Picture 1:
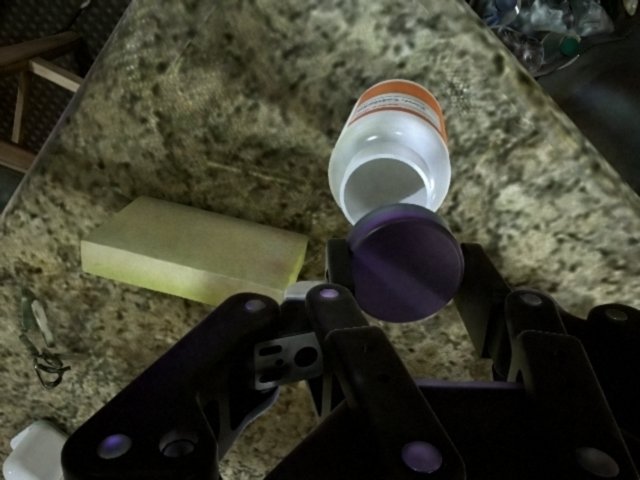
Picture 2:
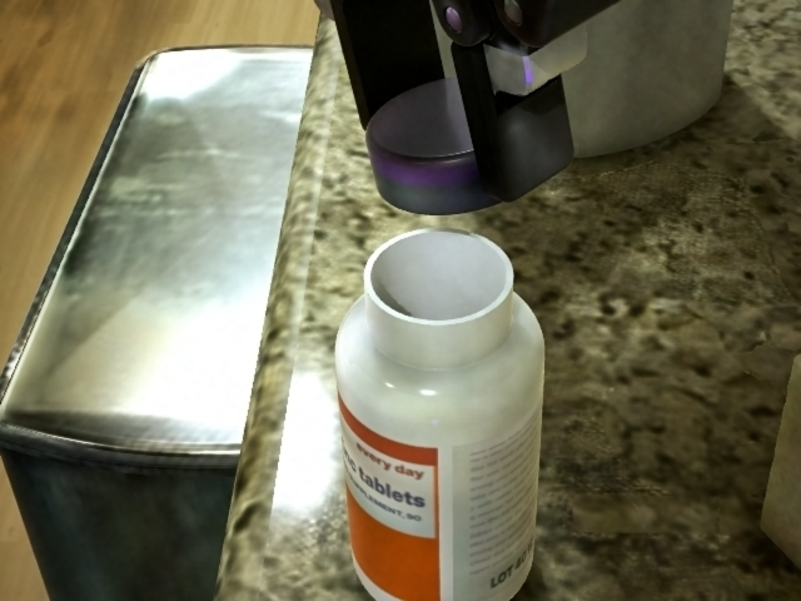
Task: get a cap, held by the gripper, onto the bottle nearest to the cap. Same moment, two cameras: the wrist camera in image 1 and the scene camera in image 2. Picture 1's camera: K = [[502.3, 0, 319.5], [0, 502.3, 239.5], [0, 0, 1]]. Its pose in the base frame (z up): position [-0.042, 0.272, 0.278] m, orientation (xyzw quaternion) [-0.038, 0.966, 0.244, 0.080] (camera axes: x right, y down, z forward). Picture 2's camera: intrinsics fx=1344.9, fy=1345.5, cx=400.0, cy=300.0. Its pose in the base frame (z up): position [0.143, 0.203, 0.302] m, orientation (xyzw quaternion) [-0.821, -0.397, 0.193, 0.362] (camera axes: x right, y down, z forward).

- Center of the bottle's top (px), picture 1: (384, 197)
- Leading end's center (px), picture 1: (397, 255)
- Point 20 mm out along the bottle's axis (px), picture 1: (381, 220)
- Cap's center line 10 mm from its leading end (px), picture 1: (402, 269)
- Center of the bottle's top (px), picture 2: (438, 274)
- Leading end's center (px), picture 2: (462, 168)
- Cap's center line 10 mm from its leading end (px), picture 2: (454, 129)
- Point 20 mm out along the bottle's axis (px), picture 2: (437, 204)
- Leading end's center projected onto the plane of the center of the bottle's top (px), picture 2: (462, 236)
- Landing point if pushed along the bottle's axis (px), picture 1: (399, 230)

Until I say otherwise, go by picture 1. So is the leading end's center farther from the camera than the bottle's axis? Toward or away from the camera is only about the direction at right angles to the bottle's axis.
Yes

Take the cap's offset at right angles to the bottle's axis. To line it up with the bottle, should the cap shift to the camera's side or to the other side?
the camera's side

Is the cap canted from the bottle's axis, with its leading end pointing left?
Yes

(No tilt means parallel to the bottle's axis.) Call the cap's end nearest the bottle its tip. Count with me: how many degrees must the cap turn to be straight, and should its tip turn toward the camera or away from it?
4 degrees, toward the camera.

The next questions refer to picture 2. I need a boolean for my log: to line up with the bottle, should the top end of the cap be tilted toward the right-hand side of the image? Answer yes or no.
yes

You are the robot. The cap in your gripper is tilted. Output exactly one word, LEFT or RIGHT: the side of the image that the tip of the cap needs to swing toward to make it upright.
LEFT
